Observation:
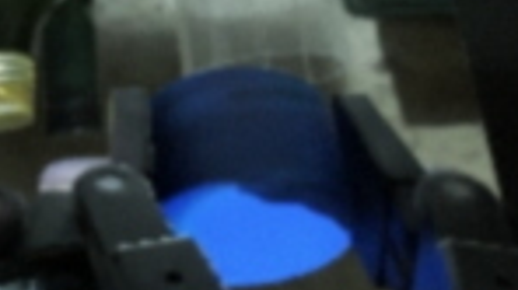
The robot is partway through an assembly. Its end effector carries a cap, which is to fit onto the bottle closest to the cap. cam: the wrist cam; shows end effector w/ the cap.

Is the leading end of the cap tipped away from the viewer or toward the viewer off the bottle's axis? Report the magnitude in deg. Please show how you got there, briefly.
If it were straight, the cap would be seen about 80° from end-on
It's seen about 55° from end-on
Its rear end leans 80 - 55 = 25° toward the viewer, so its leading end points away from the viewer
Final answer: Away, 25°

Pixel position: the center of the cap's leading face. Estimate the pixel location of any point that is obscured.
(231, 125)

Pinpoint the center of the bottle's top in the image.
(266, 74)

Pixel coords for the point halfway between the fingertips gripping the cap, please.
(233, 134)

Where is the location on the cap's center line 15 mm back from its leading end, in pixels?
(239, 187)

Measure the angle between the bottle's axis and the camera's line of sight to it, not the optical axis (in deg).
77°

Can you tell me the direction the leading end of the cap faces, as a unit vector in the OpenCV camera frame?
[-0.01, -0.71, 0.70]

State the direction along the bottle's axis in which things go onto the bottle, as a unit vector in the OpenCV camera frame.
[-0.08, -0.94, 0.34]

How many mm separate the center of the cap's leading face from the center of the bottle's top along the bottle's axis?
10.3 mm

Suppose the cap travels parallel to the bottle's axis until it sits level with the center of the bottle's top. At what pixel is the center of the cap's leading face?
(225, 78)

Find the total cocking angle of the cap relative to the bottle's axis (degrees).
25°
